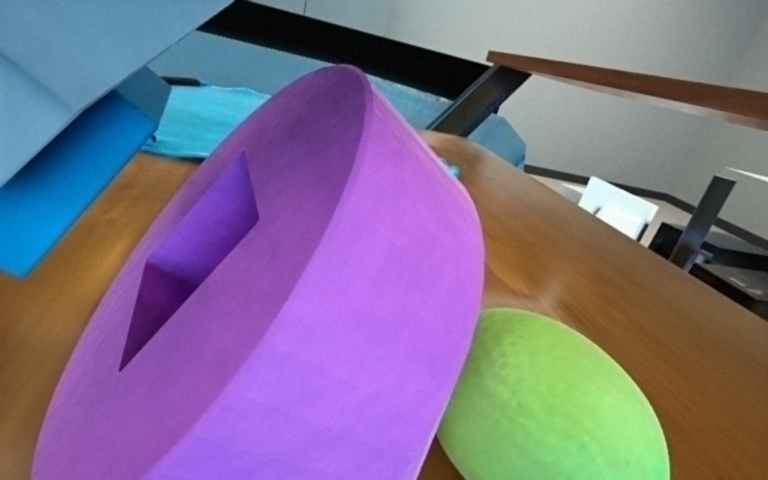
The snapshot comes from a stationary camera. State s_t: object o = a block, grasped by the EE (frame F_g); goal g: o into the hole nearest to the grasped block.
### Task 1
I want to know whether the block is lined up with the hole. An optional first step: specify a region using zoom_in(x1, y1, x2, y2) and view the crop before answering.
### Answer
zoom_in(0, 0, 460, 460)
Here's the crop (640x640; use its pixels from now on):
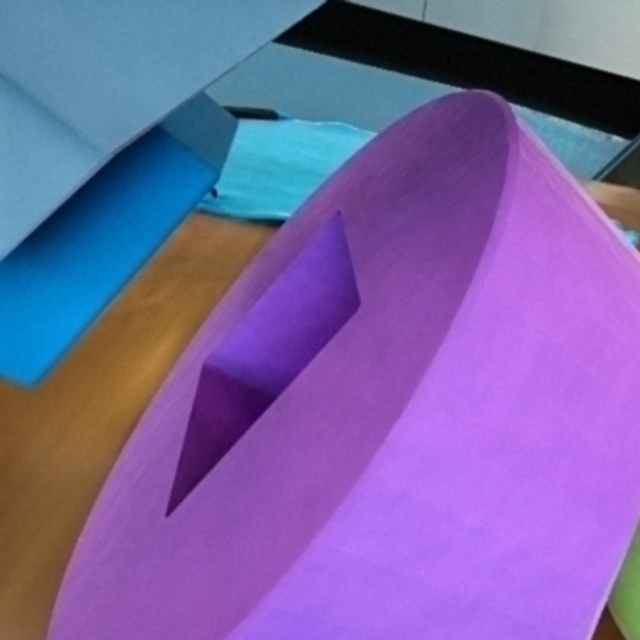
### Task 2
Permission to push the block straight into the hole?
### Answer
Not yet. Move the block 3.6 mm toward the bottom of the picture. Then slide it straight in.
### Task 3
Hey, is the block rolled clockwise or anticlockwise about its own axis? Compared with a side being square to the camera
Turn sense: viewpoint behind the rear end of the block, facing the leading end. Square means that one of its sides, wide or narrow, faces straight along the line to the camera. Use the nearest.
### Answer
Clockwise
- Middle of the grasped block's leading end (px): [154, 235]
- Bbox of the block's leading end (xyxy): [31, 121, 242, 393]
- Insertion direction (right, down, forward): [0.64, 0.53, 0.56]
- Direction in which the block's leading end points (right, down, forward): [0.62, 0.54, 0.57]
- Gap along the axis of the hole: 15.8 mm
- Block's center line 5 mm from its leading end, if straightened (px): [106, 205]
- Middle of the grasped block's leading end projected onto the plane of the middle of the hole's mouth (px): [281, 314]
